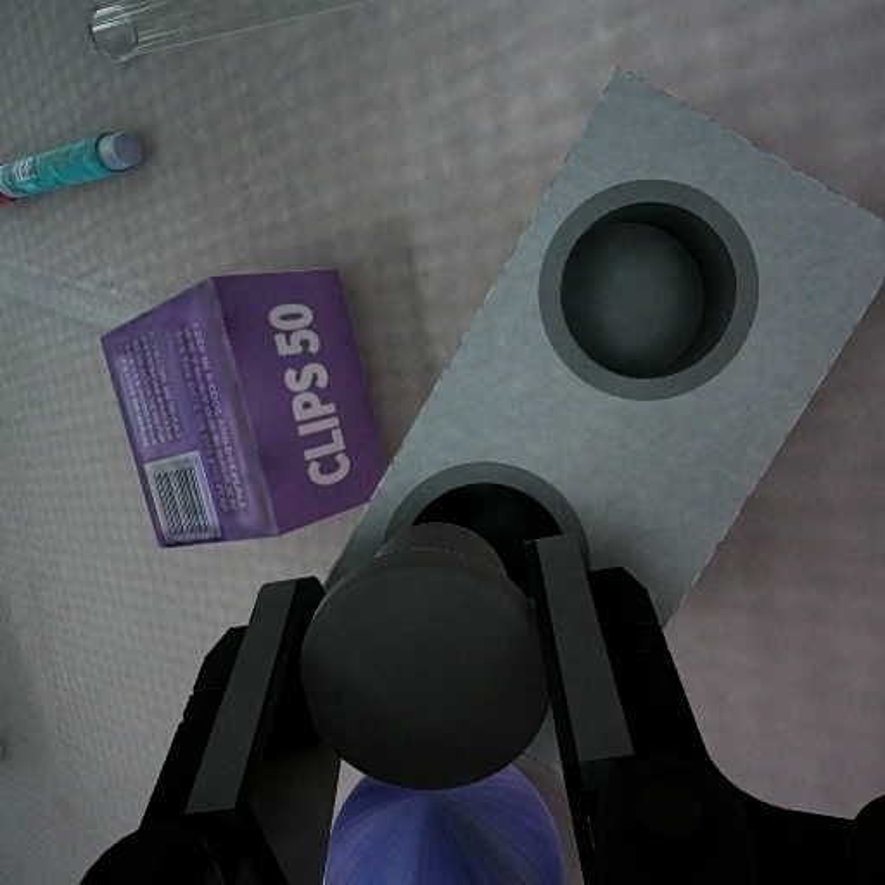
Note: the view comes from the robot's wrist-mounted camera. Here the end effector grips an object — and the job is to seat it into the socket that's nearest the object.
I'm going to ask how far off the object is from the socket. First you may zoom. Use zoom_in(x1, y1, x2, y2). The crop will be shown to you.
zoom_in(110, 300, 620, 810)
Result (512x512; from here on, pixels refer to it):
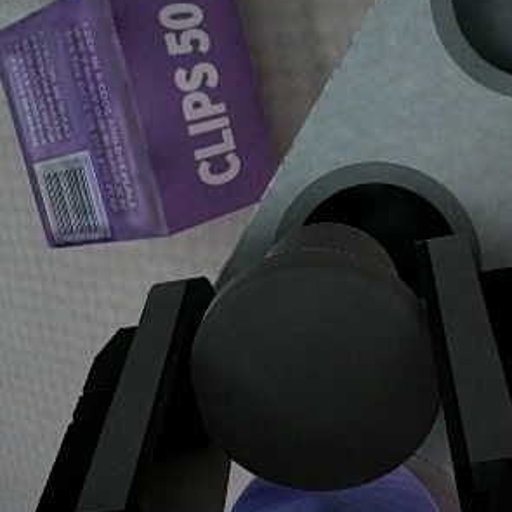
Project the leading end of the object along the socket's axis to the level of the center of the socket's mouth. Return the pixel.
(329, 282)
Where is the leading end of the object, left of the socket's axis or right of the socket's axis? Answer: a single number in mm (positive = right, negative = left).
-7.1
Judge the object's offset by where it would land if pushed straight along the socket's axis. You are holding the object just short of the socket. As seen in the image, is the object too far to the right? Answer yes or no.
No
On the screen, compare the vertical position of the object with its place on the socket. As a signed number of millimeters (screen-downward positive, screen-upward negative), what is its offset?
+2.6 mm
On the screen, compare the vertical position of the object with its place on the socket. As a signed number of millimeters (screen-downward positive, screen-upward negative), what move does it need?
-2.6 mm
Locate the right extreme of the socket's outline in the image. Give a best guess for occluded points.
(460, 267)
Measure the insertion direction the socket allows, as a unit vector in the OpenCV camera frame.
[0.04, -0.09, 1.00]
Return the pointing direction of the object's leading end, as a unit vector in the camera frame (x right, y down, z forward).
[0.06, -0.25, 0.97]
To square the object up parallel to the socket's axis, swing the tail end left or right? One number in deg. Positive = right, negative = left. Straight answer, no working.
1.1
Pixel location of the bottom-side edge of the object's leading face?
(329, 349)
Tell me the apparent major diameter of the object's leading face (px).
140
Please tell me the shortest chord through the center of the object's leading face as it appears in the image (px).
129
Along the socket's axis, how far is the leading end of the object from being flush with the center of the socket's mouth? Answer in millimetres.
Hard to tell from nearly end-on: roughly 0 to 11 mm. A look from the side would help.
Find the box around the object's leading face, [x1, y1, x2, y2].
[259, 219, 399, 349]
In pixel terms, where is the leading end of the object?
(329, 286)
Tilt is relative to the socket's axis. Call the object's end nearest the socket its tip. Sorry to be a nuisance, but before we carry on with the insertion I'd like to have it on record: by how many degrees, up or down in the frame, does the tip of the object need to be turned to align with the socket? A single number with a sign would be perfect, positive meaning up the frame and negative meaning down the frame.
-9.0°
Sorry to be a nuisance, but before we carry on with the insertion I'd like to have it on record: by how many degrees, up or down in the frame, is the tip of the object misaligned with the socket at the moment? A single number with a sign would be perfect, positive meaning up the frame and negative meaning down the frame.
+9.0°
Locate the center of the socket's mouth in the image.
(375, 266)
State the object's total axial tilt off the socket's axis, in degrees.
9.1
